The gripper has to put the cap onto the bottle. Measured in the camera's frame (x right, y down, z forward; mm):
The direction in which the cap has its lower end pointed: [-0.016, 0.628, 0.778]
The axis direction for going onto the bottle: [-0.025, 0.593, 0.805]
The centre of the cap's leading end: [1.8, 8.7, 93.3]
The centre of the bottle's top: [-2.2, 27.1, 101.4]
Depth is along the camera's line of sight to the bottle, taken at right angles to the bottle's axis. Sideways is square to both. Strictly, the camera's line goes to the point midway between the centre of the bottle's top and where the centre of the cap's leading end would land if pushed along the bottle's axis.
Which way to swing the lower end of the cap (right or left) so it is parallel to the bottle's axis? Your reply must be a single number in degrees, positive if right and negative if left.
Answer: -1
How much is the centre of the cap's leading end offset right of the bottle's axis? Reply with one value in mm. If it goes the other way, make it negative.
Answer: 3
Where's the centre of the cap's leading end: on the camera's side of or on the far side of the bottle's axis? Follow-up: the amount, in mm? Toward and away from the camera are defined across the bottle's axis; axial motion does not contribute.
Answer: 10 mm to the far side
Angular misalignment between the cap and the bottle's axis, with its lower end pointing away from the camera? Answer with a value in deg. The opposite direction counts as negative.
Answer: -3
